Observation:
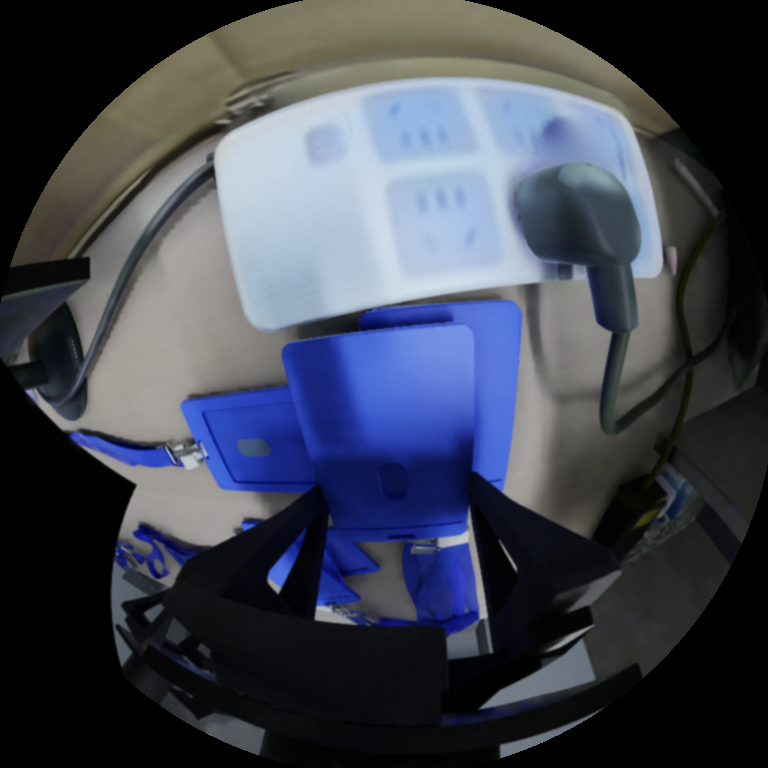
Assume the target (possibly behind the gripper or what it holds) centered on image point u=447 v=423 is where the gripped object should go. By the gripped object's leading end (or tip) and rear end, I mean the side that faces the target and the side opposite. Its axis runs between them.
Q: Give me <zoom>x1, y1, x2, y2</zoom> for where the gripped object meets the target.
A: <zoom>190, 210, 590, 610</zoom>
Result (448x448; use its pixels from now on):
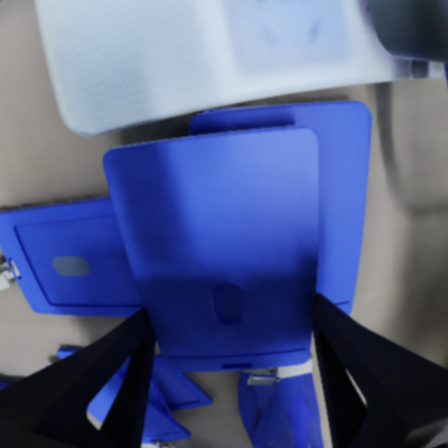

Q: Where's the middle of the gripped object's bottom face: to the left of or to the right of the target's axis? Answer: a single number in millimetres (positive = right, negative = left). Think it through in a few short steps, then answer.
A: Leading end at (225, 278), target at (288, 239)
Gap along the axis ≈ 16.9 mm
Pushed straight on, it lands at (226, 254)
Its miss has a component of 64.7 px left
Scale that way ≈ 2.36 px/mm
Offset = 64.7 / 2.36 = 27.4 mm
=> -27.4

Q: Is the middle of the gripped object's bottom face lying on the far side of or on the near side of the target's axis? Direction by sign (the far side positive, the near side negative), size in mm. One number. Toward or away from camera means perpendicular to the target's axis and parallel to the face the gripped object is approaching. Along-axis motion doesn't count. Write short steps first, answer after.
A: Leading end at (225, 278), target at (288, 239)
Gap along the axis ≈ 16.9 mm
Pushed straight on, it lands at (226, 254)
Its miss has a component of 5.1 px to the far side
Scale that way ≈ 1.98 px/mm
Offset = 5.1 / 1.98 = 2.6 mm
=> 2.6
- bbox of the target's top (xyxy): [185, 100, 369, 334]
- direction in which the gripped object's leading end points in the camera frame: [0.05, -0.37, 0.93]
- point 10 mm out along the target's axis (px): (293, 251)
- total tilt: 1 deg
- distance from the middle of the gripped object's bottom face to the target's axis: 27.6 mm
